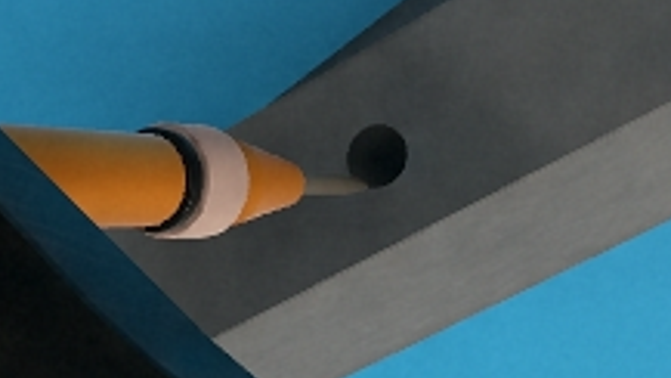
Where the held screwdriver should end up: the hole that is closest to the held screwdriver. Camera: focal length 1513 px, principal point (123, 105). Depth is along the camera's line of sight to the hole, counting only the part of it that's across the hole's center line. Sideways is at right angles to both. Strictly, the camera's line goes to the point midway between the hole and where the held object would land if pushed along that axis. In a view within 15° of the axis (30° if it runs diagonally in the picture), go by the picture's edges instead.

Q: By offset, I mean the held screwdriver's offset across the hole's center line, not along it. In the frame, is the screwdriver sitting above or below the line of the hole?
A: Below
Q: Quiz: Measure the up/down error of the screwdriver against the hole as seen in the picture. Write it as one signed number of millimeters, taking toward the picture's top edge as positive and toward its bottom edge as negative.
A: -3.5 mm
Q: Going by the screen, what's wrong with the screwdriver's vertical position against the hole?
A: It's low
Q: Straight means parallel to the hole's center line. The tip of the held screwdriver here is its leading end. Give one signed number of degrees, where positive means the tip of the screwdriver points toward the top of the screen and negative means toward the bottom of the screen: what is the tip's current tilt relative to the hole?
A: 10
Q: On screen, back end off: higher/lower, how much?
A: Lower, 10°
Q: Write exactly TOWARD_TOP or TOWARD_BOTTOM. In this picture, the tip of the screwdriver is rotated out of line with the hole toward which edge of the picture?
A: TOWARD_TOP
